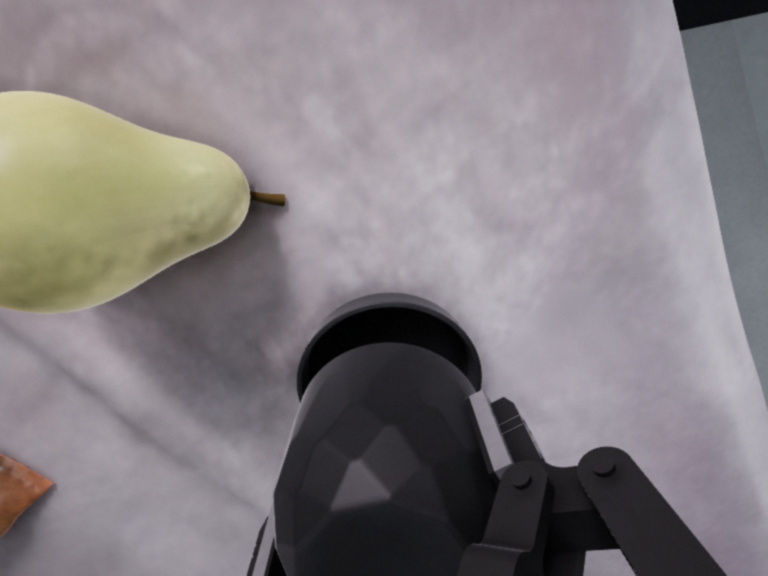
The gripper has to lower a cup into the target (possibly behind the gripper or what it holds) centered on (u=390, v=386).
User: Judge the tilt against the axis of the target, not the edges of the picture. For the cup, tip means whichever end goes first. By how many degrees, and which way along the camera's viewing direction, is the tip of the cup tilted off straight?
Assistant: 8° away from the camera

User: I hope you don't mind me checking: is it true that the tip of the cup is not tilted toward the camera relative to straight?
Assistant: Yes

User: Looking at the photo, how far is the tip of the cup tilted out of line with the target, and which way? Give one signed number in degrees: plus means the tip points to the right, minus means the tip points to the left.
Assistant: 4°

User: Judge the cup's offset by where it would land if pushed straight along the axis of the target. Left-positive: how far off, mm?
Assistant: 1.4 mm

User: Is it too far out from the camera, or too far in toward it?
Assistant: Too far out from the camera, 4.7 mm.

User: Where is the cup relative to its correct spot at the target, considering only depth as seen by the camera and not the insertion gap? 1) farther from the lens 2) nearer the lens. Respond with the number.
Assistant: 1
